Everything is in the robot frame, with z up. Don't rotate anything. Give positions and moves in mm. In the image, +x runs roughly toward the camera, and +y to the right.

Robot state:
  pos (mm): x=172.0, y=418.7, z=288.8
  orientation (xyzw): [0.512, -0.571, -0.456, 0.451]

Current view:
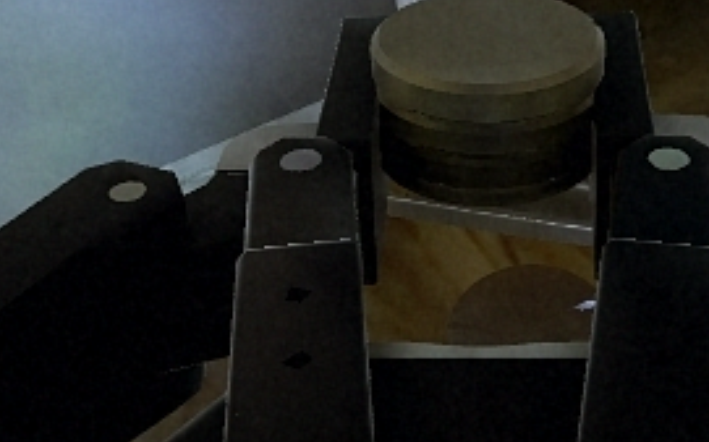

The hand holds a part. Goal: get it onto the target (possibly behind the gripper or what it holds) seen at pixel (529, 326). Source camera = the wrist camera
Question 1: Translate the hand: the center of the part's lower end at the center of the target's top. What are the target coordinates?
x=172.6, y=422.5, z=252.7

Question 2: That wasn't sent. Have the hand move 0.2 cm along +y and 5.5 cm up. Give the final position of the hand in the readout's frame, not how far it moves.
x=172.0, y=420.7, z=343.8

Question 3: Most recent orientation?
[0.512, -0.571, -0.456, 0.451]
